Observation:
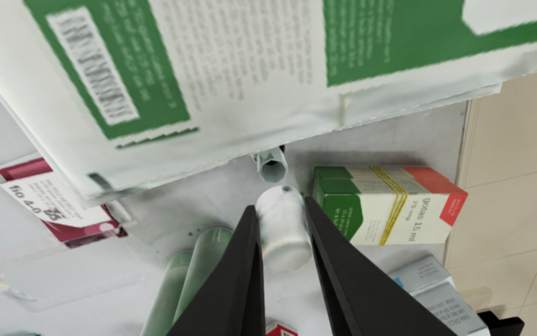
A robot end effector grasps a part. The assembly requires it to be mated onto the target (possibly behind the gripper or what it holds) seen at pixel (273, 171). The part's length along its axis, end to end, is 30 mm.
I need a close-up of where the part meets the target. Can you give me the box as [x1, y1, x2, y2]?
[210, 140, 370, 300]
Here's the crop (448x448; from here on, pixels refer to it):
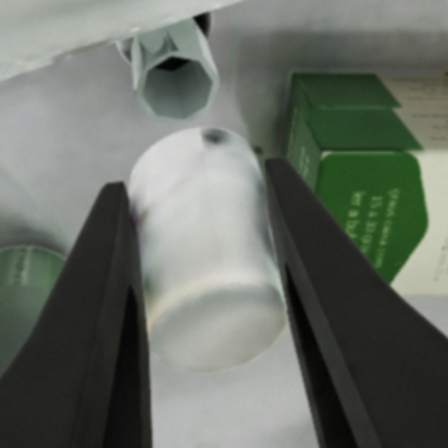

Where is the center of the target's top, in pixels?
(177, 89)

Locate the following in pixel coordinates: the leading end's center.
(192, 177)

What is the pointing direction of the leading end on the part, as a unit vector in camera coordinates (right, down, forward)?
[-0.07, -0.53, 0.84]

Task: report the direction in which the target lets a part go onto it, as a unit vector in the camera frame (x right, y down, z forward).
[-0.07, -0.44, 0.89]

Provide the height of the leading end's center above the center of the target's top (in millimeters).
28 mm

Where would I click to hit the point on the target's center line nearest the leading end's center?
(191, 166)

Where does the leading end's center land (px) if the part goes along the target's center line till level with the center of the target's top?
(178, 98)

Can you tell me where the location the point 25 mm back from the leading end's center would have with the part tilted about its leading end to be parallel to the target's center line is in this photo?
(213, 288)

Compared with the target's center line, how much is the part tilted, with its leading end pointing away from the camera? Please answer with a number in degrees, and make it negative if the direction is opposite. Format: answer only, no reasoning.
-5.8

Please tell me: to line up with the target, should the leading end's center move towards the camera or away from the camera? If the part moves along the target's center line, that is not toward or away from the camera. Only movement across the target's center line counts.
towards

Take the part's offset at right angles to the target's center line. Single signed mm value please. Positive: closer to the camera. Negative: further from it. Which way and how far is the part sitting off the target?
-2

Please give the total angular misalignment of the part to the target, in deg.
5.9 degrees
